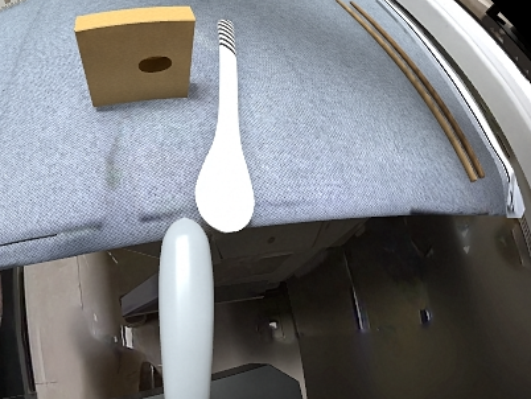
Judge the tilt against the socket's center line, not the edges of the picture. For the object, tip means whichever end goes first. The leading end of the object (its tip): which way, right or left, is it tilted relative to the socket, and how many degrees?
Right, 8°

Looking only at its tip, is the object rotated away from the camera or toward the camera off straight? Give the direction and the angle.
Toward the camera, 11°

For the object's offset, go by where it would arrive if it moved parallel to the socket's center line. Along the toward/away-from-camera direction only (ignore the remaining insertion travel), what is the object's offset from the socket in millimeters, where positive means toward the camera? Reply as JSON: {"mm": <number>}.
{"mm": 9.0}

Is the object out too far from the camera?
No

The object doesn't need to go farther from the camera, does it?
Yes, it does.
